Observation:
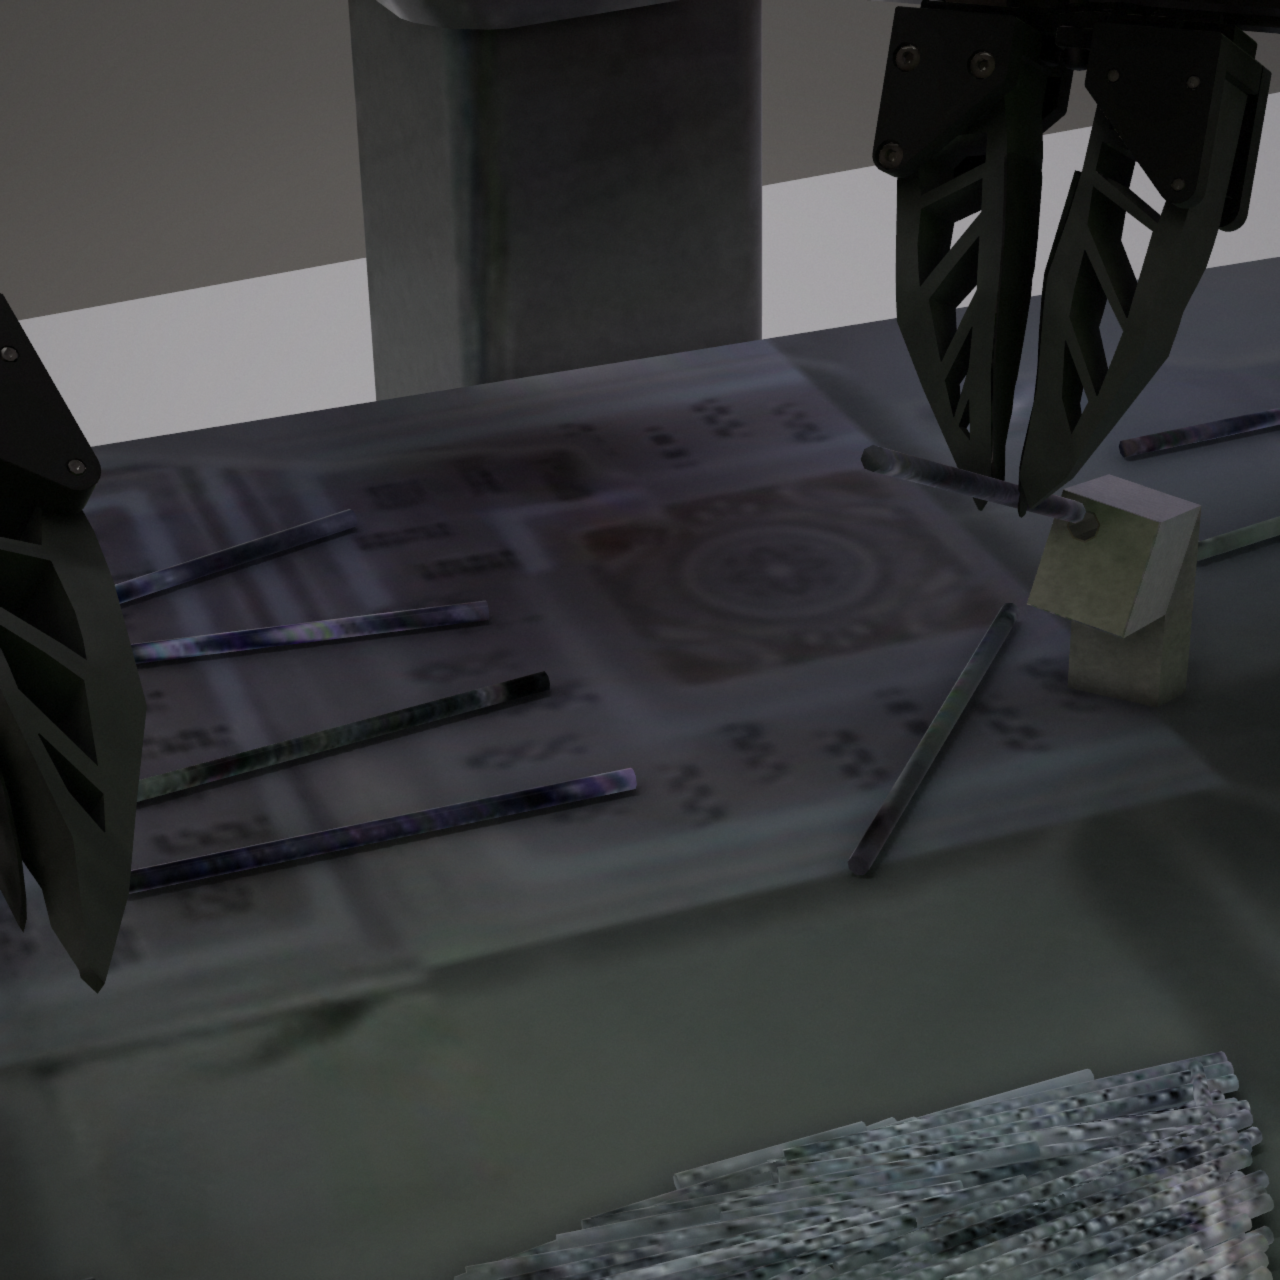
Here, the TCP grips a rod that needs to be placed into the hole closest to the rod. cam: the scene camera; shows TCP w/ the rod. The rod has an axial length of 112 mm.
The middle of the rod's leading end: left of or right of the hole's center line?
Left
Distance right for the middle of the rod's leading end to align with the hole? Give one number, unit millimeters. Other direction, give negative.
1
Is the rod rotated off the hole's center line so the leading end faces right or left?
Right
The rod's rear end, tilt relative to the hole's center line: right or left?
Left
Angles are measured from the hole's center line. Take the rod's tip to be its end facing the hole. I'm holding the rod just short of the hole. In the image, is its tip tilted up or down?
Down
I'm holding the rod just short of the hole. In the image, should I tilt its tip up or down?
Up
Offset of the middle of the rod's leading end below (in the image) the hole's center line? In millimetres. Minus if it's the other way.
-3
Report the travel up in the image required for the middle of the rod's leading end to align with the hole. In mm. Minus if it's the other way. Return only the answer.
-3
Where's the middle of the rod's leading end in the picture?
[1074, 511]
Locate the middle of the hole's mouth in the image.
[1083, 525]
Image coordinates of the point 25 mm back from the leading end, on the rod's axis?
[1035, 501]
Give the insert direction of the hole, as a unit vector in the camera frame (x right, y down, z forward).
[0.37, -0.12, 0.92]
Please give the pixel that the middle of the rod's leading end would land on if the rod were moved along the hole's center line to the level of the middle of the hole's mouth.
[1077, 510]
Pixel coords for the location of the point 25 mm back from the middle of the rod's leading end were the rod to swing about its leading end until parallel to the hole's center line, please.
[1046, 522]
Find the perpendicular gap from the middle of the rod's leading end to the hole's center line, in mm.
3
